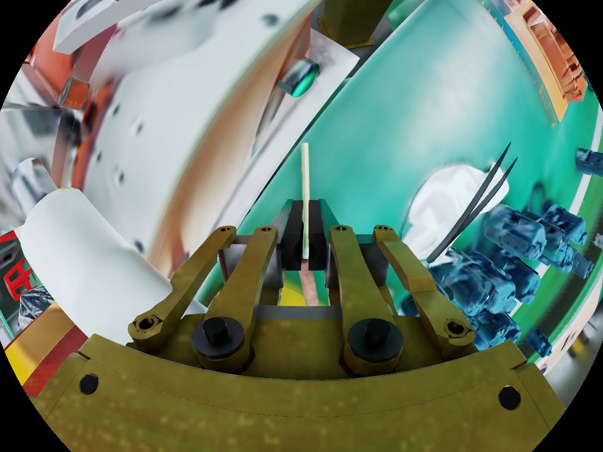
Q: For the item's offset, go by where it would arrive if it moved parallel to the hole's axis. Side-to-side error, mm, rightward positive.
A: 2.8 mm
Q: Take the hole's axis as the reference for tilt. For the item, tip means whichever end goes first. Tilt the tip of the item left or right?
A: Right
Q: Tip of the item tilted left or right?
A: Left
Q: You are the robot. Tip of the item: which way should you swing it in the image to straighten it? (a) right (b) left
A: a
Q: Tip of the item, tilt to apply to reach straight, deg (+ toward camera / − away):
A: -6.4°
